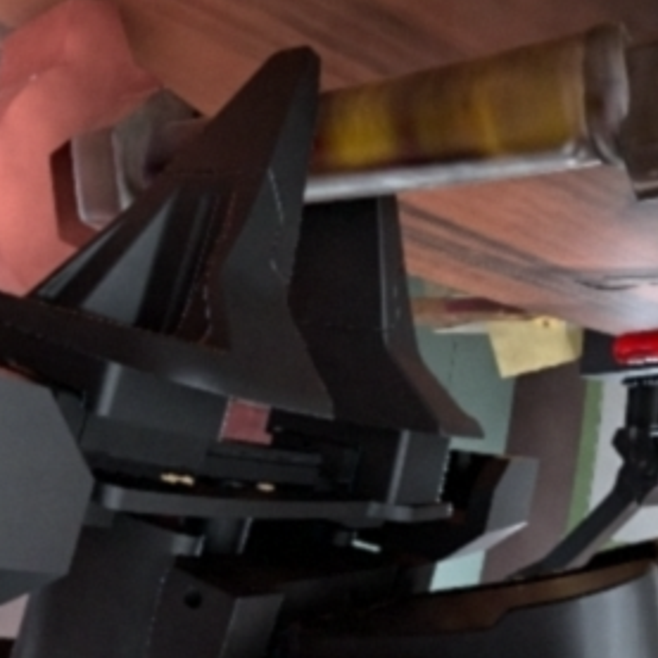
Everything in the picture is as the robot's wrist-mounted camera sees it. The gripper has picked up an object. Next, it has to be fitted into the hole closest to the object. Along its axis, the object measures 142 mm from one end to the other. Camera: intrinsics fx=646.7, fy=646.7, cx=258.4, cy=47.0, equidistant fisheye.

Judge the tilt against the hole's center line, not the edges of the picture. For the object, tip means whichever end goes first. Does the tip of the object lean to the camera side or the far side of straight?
It leans to the camera side, by 4°.
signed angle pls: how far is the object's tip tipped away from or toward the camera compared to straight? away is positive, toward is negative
-4°
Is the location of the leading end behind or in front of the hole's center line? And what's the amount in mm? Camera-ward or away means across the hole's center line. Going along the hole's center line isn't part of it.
Behind, 2.7 mm
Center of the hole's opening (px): [114, 191]
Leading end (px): [128, 174]
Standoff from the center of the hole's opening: 4.0 mm
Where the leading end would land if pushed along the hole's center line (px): [120, 175]
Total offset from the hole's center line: 4.9 mm
